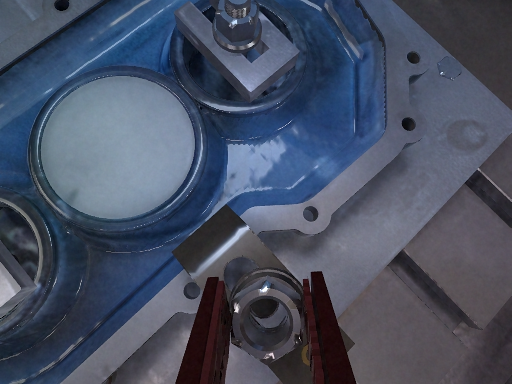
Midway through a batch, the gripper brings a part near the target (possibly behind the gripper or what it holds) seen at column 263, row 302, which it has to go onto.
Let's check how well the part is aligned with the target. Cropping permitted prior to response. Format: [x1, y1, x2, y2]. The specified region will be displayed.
[200, 230, 330, 360]
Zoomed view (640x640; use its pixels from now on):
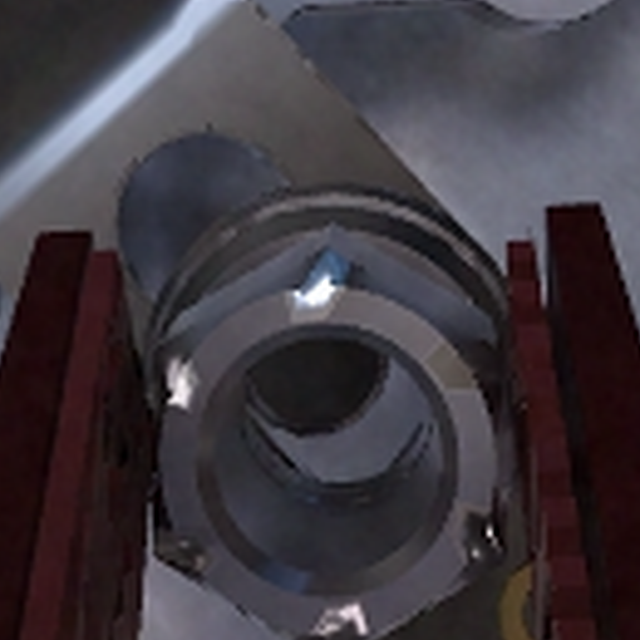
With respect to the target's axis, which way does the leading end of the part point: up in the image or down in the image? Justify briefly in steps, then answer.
Leading end at (338, 383)
20 mm back along its center line: (329, 441)
If it were straight, that would be at (367, 419)
The difference has a component of 22.4 px down in the image
At about 15.27 px/mm, that's 22.4 / 15.27 = 1.5 mm
Its tail end leans asin(1.5 / 20) = 4° that way, so its leading end points up in the image
Answer: Up
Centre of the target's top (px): (314, 357)
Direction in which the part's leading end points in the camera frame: [0.07, 0.13, 0.99]
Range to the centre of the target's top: 16.7 cm
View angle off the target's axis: 8 deg
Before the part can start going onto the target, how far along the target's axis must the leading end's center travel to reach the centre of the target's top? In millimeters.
Unclear from nearly end-on: roughly 7 to 24 mm. A side view would help.
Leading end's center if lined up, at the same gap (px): (336, 385)
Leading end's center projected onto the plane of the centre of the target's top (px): (315, 355)
